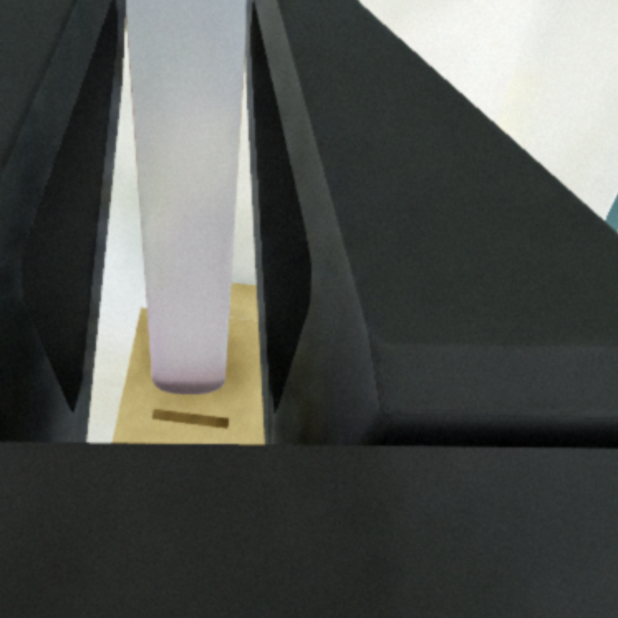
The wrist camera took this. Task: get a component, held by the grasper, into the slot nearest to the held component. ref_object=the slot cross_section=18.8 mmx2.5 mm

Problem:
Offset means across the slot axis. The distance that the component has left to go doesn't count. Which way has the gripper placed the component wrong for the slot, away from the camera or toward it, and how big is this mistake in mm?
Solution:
Away from the camera, 5.6 mm.
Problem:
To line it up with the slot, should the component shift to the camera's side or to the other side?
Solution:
the camera's side
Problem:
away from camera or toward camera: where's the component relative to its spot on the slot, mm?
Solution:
away from camera, 5.6 mm
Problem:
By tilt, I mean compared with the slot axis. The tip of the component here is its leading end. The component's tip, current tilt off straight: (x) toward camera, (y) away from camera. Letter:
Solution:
x
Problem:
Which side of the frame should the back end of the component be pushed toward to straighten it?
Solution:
Left
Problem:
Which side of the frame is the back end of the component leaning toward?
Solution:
Right
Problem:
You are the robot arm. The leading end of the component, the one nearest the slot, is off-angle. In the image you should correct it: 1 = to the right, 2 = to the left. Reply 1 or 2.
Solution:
1
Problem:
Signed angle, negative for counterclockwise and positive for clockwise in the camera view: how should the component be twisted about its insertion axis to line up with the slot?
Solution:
8°
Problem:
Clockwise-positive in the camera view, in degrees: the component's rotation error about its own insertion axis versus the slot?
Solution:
-8°
